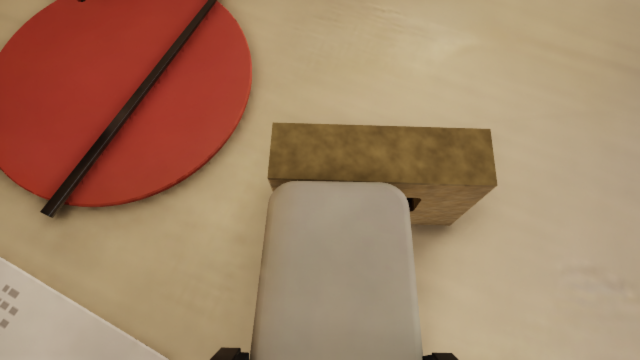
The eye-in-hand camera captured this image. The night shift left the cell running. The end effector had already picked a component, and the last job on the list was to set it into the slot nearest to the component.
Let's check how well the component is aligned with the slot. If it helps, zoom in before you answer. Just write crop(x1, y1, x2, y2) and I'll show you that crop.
crop(140, 30, 470, 360)
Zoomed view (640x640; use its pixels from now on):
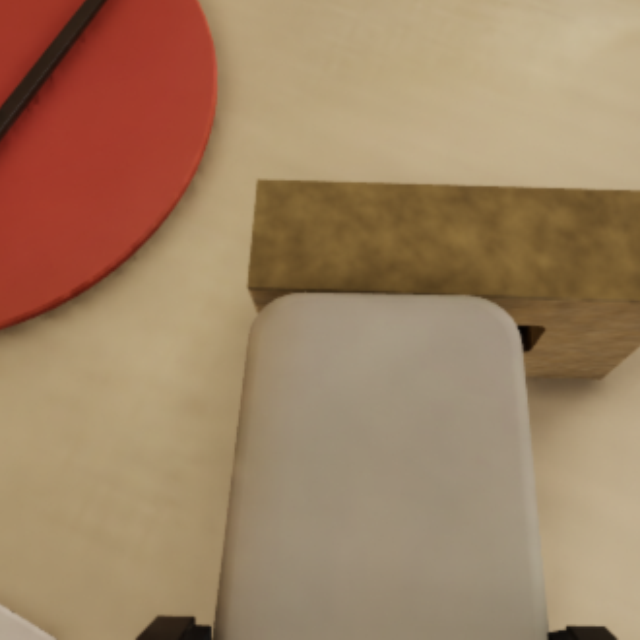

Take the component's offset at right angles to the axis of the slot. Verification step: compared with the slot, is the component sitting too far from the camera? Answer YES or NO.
NO

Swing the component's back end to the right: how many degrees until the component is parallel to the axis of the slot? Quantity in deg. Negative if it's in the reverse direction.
-1

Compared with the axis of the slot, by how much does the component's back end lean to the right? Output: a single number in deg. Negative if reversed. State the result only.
1

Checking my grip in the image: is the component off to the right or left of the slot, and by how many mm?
Left, 9 mm

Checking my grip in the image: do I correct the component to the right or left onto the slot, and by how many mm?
Right, 9 mm

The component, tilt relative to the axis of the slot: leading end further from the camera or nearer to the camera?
further

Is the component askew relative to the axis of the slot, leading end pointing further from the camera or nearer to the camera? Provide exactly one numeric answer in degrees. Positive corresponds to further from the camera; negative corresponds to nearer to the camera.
11

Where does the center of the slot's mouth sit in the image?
(421, 336)

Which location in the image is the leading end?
(384, 313)

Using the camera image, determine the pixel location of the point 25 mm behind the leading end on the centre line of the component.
(382, 420)

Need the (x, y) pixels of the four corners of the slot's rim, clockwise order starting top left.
(302, 317), (548, 326), (529, 352), (308, 345)

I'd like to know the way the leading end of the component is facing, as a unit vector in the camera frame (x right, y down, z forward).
[0.04, -0.85, 0.53]

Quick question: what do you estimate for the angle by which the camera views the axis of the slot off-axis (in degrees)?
72°

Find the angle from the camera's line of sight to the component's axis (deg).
60°

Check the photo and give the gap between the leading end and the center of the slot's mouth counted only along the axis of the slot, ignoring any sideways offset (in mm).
3 mm

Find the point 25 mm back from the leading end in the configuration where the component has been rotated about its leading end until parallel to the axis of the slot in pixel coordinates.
(381, 426)

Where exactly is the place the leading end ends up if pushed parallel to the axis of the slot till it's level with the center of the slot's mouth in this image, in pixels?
(384, 298)
